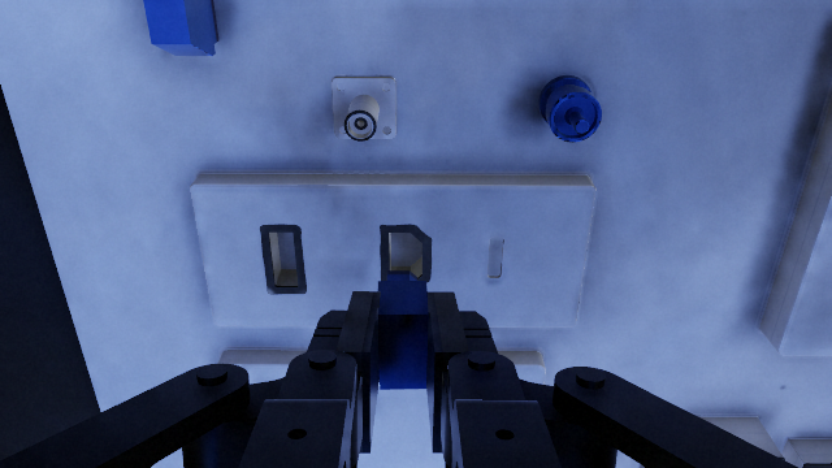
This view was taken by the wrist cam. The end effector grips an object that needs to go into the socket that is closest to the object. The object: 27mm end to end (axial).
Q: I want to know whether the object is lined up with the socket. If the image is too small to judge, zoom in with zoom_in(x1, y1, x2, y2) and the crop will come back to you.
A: zoom_in(320, 190, 510, 380)
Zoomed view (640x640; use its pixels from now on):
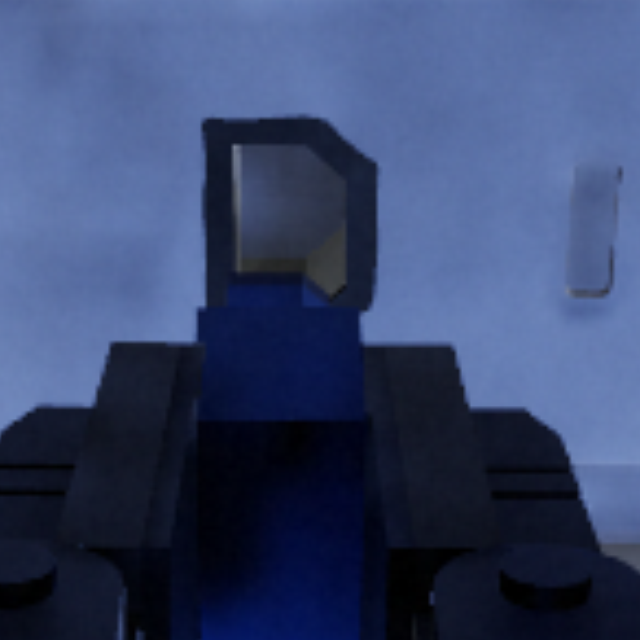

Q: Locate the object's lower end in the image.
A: (280, 363)

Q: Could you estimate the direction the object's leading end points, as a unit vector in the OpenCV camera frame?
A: [-0.02, -0.40, 0.92]

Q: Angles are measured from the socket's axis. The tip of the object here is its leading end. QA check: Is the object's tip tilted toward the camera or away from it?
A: The tip is tilted 5° away from the camera.

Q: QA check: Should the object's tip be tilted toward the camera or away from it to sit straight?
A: The tip should be tilted 5° toward the camera.

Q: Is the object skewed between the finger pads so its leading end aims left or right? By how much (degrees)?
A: 0°

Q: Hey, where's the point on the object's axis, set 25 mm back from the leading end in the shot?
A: (279, 535)

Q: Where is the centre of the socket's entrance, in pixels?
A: (288, 236)

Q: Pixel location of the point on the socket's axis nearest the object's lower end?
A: (284, 362)
